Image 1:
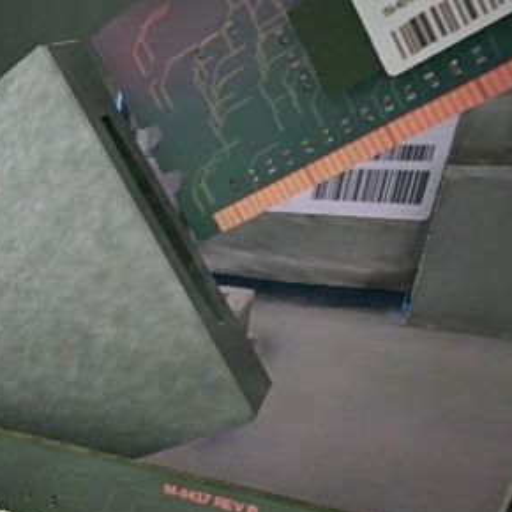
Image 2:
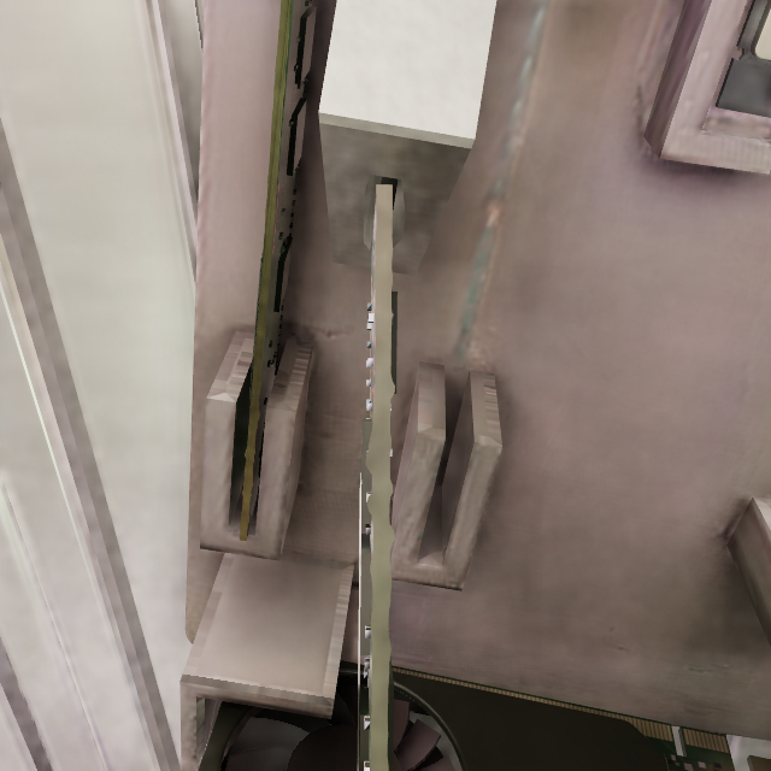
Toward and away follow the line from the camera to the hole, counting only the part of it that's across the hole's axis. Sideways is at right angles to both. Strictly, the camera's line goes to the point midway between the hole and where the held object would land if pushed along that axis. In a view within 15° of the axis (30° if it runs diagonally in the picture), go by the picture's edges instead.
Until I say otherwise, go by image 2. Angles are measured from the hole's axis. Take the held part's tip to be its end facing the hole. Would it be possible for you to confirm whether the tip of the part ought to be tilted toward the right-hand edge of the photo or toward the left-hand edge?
It ought to be tilted toward the right-hand edge.

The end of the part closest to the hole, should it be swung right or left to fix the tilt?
It should be swung right.

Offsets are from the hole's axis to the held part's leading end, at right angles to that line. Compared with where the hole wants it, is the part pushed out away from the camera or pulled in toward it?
Pulled in

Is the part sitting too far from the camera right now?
No

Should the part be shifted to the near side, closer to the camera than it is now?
No

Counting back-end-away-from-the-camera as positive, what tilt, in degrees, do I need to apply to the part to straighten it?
-1.6 degrees

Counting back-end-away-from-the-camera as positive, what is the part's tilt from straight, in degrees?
1.6 degrees

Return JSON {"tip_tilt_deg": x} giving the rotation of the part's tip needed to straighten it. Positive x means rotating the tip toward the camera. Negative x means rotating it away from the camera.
{"tip_tilt_deg": -1.6}
